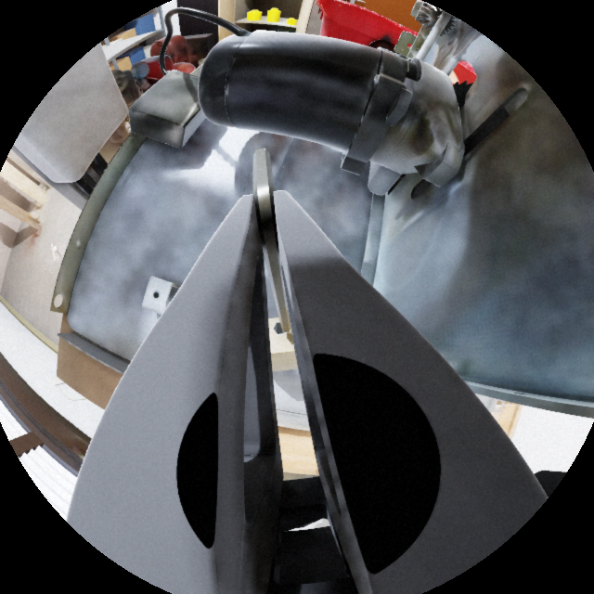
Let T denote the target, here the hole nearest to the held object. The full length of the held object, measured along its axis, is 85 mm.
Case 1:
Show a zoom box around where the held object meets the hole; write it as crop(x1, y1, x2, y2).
crop(240, 280, 340, 380)
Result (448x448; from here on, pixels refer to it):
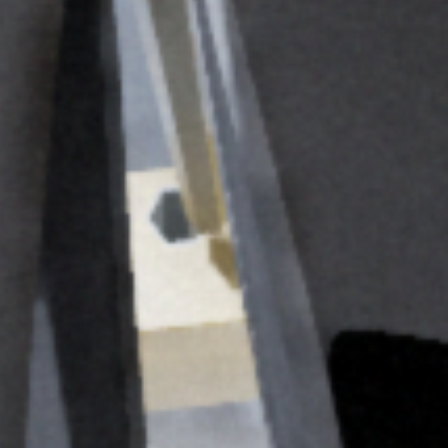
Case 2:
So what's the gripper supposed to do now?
Tilt the held object's rear end 5 degrees to the right and 3 degrees further from the camera, pivoting on its leading end. Move the held object 3.7 mm to the left and 3.1 mm further from the camera. Then guide it straight in.
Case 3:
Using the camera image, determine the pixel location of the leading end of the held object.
[208, 215]
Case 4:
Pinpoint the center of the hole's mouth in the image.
[178, 215]
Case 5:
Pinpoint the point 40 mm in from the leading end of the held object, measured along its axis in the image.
[178, 51]
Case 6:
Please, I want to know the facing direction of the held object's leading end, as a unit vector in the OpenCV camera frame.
[0.02, 0.47, 0.88]
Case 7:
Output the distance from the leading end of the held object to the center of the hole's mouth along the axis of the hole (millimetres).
7.2 mm
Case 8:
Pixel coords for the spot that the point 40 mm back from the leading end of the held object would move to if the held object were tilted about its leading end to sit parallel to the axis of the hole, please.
[216, 28]
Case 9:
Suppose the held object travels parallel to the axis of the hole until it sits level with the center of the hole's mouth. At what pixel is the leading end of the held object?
[207, 237]
